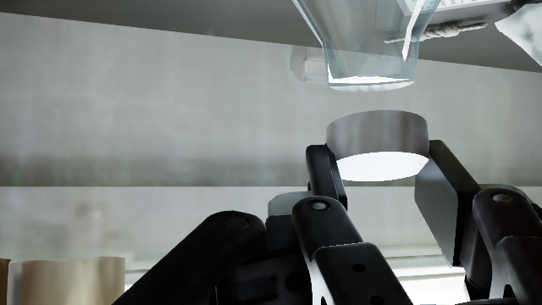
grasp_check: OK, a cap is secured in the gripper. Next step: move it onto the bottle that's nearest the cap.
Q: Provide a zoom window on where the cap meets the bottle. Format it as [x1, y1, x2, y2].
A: [290, 20, 440, 170]
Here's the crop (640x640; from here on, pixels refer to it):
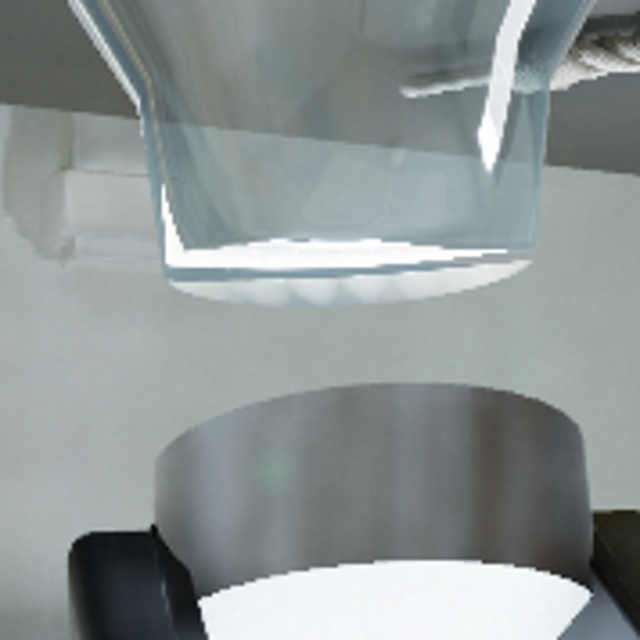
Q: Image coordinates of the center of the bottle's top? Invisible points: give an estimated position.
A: (347, 265)
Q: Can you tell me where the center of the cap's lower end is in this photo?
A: (364, 463)
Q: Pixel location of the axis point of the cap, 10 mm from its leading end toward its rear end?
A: (375, 601)
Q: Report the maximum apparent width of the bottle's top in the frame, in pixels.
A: 377 px
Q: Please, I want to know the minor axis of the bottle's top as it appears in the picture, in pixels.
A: 87 px
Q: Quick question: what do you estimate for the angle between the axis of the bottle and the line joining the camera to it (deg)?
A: 76.6°
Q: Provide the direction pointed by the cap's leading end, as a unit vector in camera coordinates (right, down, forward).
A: [-0.01, -0.95, 0.31]
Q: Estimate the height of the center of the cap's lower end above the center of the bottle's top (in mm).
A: 13 mm
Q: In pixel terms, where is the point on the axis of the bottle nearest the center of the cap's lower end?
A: (355, 452)
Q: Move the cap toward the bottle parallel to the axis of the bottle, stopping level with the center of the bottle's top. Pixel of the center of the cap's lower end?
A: (357, 282)
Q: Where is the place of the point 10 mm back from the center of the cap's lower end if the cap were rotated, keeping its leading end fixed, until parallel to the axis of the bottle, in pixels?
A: (370, 607)
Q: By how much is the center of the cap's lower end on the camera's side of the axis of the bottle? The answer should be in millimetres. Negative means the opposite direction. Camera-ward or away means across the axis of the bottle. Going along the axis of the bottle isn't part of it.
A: -5
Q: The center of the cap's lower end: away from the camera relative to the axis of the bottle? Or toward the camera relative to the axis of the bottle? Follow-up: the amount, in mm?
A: Away, 5 mm
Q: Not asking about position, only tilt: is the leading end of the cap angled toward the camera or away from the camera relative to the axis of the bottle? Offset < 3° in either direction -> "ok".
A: Away
